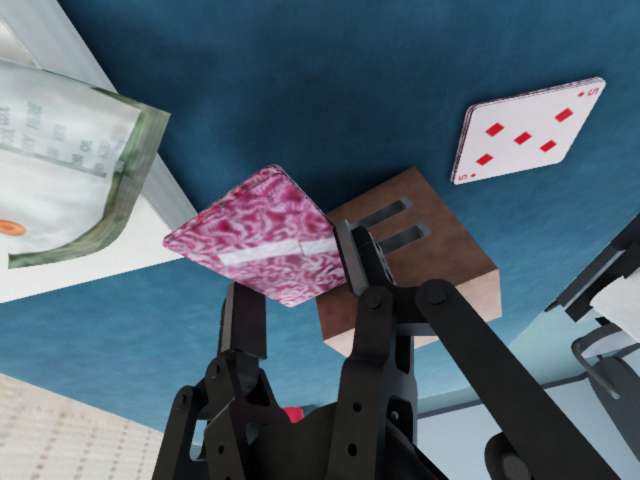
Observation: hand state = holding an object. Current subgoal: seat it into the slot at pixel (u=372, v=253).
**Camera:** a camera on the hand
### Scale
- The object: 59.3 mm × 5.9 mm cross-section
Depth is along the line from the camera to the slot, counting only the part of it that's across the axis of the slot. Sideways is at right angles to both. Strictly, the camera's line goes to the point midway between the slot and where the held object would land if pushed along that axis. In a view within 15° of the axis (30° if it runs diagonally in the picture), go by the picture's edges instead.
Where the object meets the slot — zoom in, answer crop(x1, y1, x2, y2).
crop(60, 50, 450, 440)
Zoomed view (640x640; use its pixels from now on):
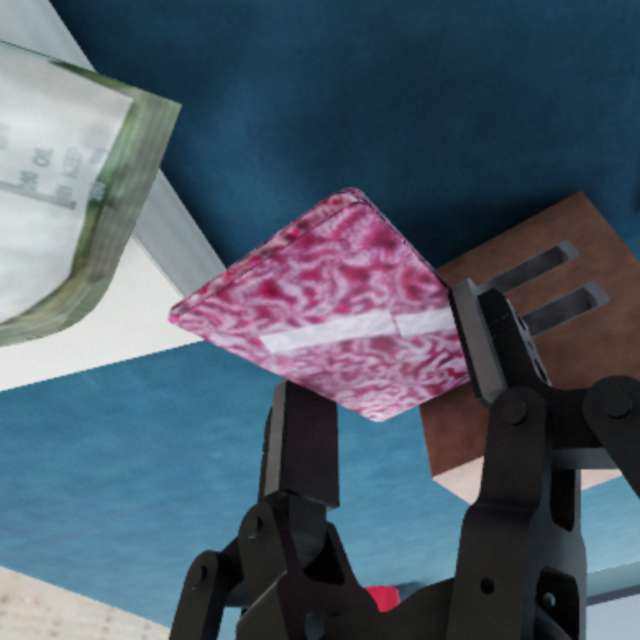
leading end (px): (440, 386)
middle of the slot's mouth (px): (512, 333)
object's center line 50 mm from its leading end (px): (357, 329)
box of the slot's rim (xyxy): [439, 291, 597, 374]
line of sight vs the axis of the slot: 38.7°
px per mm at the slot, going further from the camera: 2.1
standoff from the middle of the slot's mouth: 4.0 mm
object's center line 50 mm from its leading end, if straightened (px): (363, 310)
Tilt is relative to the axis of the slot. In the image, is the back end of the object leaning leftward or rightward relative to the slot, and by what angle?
Leftward, 5.0°
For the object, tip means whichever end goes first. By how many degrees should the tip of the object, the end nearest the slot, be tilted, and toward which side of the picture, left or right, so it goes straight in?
5.0° to the left
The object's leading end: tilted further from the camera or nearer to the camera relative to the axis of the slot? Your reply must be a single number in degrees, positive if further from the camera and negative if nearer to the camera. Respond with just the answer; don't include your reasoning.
5.0
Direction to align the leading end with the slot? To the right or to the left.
right
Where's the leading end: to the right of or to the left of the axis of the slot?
left
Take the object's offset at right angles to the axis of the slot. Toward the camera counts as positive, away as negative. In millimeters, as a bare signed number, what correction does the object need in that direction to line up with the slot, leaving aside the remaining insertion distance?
-1.3
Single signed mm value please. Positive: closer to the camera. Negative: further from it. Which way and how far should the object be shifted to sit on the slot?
-1.3
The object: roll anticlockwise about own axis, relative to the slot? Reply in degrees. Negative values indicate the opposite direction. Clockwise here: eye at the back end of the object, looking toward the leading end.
-1.3
